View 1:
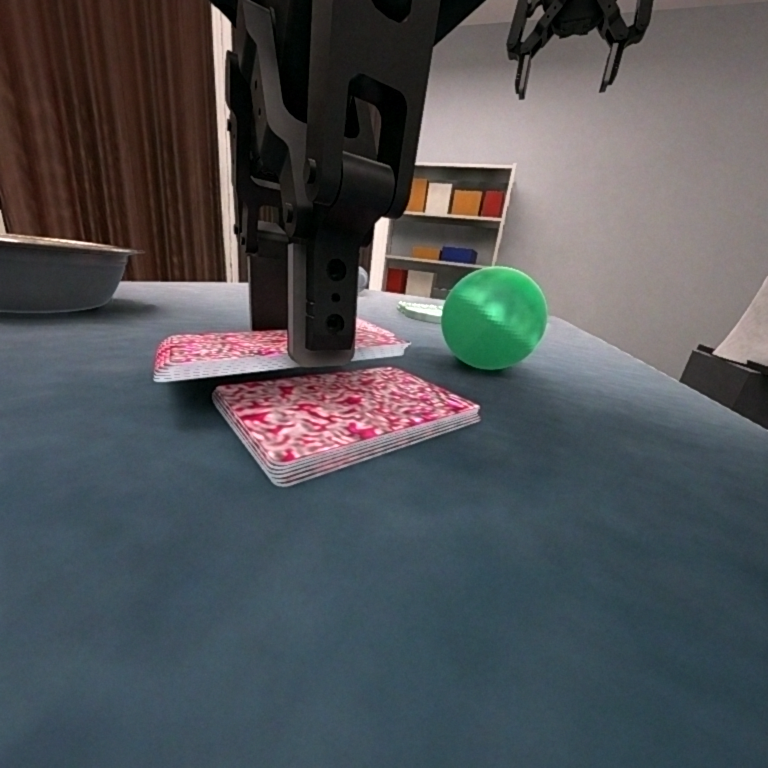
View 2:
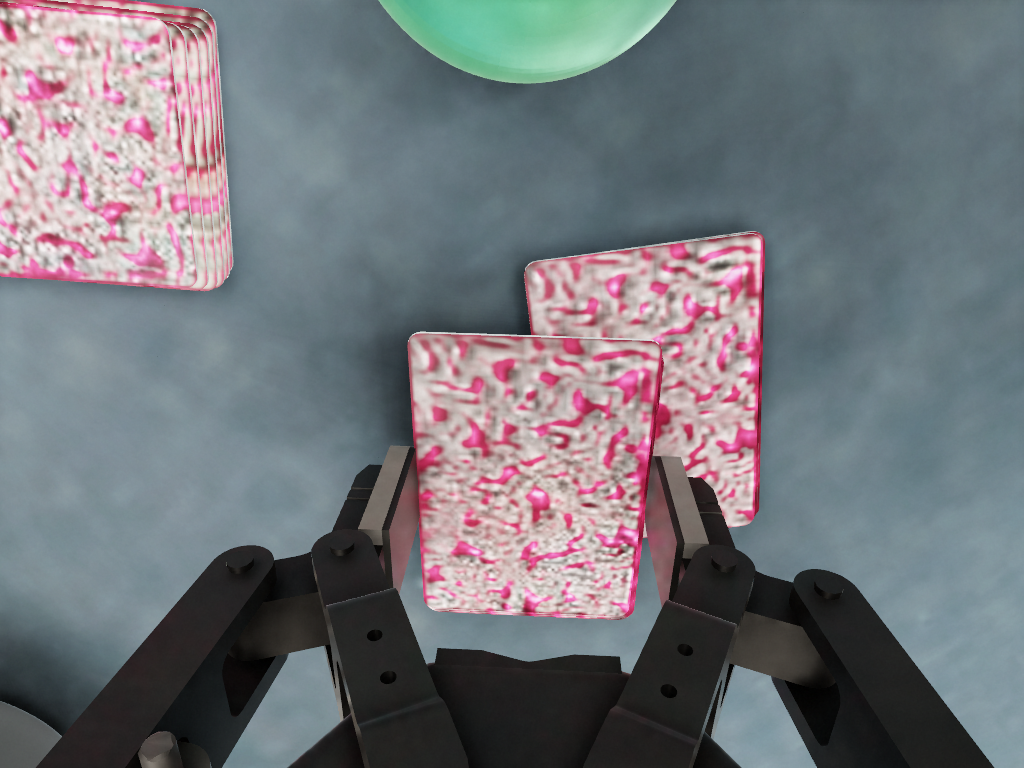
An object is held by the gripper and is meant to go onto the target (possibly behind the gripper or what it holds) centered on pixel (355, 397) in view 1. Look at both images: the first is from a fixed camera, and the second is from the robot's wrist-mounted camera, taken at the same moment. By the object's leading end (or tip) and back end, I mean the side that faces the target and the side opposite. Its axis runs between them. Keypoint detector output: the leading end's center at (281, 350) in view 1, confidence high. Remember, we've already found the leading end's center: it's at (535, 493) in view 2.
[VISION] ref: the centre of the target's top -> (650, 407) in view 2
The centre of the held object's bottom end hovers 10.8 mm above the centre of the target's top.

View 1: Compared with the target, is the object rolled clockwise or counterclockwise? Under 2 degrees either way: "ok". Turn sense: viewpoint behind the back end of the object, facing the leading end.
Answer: clockwise
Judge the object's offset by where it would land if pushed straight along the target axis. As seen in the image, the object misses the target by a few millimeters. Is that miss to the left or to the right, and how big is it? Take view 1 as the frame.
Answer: To the left, 30.2 mm
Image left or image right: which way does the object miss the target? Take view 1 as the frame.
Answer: Image left
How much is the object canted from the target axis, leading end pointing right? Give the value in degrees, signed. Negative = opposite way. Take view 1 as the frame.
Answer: 5
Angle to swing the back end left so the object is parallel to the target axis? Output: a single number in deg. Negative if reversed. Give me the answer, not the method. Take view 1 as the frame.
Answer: -5
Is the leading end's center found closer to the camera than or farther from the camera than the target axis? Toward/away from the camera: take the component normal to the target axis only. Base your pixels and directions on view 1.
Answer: farther
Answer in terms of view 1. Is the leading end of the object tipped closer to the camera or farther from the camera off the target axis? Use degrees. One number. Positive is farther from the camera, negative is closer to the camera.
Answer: -3
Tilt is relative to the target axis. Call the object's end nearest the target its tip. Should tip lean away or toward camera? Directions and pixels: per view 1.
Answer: away
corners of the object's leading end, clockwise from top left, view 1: (158, 347), (345, 335), (407, 354), (153, 383)
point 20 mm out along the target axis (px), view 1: (360, 347)
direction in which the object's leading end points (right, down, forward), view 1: [-0.02, 0.96, 0.29]
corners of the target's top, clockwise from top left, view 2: (522, 261), (765, 230), (755, 526), (556, 550)
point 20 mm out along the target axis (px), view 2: (667, 445)
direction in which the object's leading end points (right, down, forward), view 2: [0.05, -0.49, 0.87]
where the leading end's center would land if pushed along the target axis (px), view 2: (532, 471)
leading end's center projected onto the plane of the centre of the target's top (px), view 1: (281, 375)
